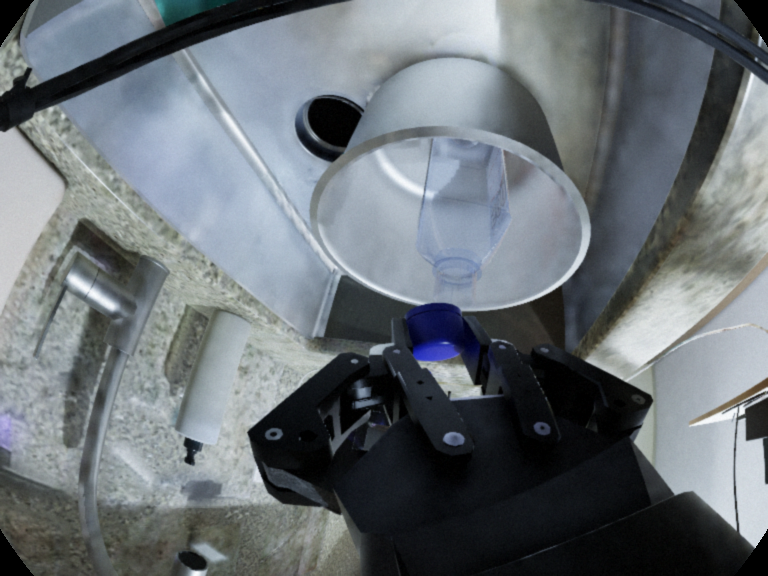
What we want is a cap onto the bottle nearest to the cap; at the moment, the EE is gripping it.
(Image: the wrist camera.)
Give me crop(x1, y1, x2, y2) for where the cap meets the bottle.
crop(330, 220, 480, 370)
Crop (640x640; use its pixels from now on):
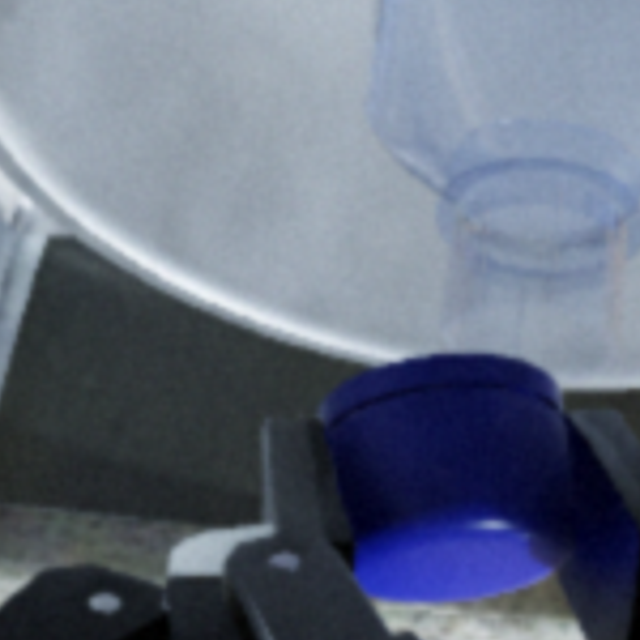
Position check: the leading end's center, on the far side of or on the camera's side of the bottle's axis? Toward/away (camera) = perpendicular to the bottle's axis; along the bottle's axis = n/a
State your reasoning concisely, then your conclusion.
Leading end at x=439, y=410, bottle at x=530, y=346
Gap along the axis ≈ 16.1 mm
Pushed straight on, it lands at x=453, y=301
Its miss has a component of 35.8 px towards the camera
Scale that way ≈ 3.38 px/mm
Offset = 35.8 / 3.38 = 10.6 mm
So: camera's side
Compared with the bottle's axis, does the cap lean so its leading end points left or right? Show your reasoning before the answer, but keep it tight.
Leading end at x=439, y=410
20 mm back along its center line: x=454, y=557
If it were straight, that would be at x=418, y=557
The difference has a component of 35.5 px right
At about 8.11 px/mm, that's 35.5 / 8.11 = 4.4 mm
Its rear end leans asin(4.4 / 20) = 13° that way, so its leading end points left
So: left
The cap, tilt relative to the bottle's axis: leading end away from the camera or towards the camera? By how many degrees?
2° away
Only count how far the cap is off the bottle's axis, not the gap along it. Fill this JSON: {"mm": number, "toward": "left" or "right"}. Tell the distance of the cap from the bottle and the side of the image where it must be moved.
{"mm": 11.2, "toward": "right"}
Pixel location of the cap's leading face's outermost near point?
x=441, y=353
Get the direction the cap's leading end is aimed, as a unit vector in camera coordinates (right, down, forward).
[-0.03, -0.86, 0.51]
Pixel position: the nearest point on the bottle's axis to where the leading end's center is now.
x=519, y=451
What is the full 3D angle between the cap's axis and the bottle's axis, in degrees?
13
